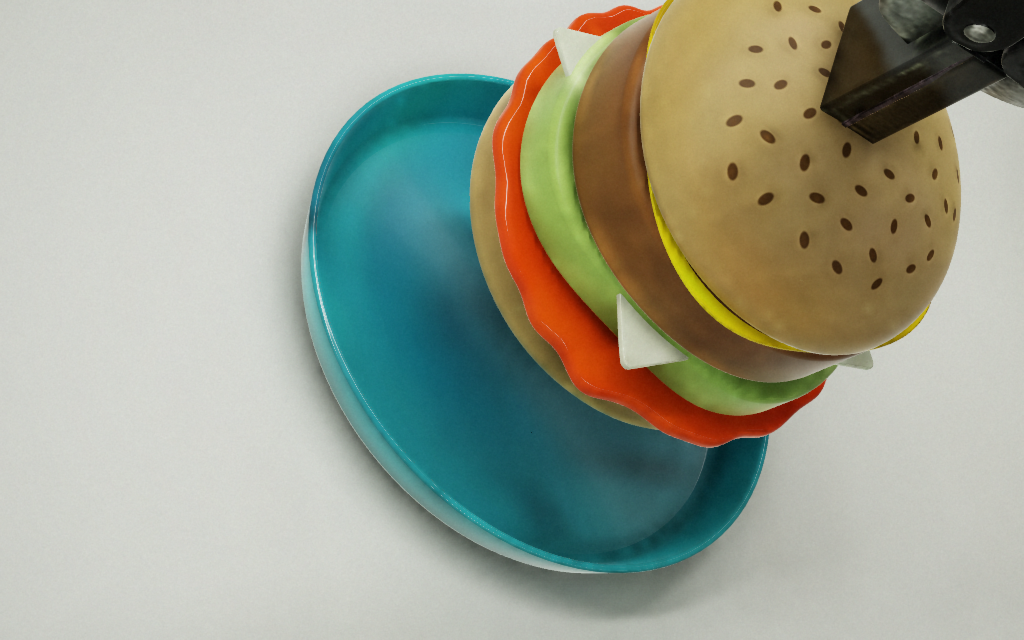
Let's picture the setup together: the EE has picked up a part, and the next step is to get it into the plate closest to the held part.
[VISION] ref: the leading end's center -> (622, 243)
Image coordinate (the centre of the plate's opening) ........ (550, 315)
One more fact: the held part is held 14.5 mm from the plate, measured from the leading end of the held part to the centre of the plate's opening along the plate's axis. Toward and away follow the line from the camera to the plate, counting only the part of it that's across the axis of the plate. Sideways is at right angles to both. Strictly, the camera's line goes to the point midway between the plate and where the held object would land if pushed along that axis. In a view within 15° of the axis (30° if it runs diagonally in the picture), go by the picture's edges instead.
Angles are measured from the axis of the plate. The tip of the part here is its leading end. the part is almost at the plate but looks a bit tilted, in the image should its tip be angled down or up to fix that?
its tip should be angled down.

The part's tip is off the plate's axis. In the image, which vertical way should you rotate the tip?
Down

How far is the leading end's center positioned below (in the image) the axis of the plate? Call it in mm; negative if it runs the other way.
-2

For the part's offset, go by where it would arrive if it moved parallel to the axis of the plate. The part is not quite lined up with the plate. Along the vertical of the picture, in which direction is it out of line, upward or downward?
Upward

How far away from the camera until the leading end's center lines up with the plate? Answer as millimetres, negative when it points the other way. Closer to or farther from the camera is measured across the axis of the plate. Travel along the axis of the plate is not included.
-11

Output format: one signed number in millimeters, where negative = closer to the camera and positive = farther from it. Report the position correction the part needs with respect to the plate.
-11

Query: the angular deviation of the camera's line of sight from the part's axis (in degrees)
45

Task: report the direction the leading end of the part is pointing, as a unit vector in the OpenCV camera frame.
[-0.62, 0.30, 0.73]

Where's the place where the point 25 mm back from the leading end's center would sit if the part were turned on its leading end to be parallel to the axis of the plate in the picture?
(708, 174)

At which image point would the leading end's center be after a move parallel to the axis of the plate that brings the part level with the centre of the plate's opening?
(575, 281)
